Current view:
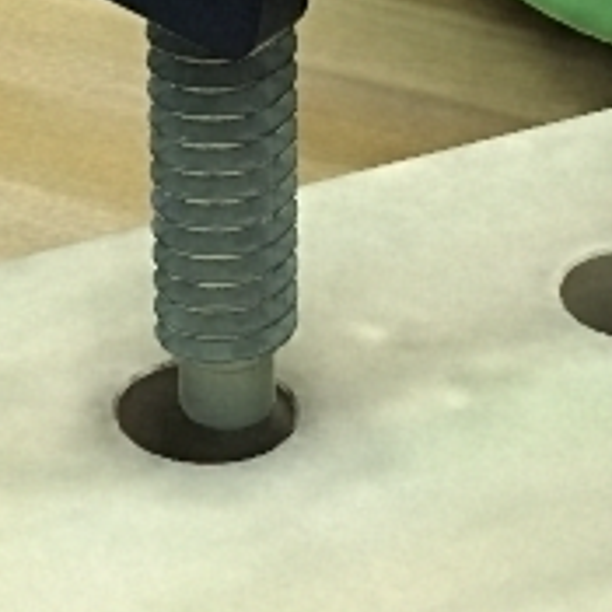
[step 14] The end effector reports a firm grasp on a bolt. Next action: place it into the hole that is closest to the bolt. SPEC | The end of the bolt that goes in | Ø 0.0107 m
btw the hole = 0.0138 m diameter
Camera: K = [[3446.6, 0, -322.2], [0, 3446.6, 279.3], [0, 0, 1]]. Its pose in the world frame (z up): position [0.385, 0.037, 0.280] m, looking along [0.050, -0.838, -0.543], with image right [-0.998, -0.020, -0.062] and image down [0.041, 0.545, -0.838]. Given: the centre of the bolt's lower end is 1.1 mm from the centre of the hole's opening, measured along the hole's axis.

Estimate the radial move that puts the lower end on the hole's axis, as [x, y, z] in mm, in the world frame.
[1.6, -1.1, 0.0]

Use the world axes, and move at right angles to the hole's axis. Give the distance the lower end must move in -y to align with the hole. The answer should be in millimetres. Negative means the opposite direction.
1

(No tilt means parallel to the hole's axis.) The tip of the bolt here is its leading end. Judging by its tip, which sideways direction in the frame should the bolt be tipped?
Left

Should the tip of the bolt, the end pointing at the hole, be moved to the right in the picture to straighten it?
No

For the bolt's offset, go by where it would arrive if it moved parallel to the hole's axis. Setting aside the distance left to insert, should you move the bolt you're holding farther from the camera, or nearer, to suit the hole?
Farther

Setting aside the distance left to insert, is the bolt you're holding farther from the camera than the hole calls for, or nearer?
Nearer

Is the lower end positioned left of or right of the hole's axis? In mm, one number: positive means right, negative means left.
2

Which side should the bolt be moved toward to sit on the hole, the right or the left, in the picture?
left

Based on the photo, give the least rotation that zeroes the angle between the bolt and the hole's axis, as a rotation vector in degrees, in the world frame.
[0, -2, 0]

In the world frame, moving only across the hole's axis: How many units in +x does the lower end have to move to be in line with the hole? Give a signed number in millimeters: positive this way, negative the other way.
2
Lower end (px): (227, 405)
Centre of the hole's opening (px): (205, 409)
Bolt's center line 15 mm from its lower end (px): (224, 245)
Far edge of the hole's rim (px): (207, 359)
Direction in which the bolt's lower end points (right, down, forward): [0.10, 0.84, 0.54]
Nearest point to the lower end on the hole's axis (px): (205, 398)
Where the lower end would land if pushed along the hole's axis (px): (227, 416)
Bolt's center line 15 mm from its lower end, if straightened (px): (232, 244)
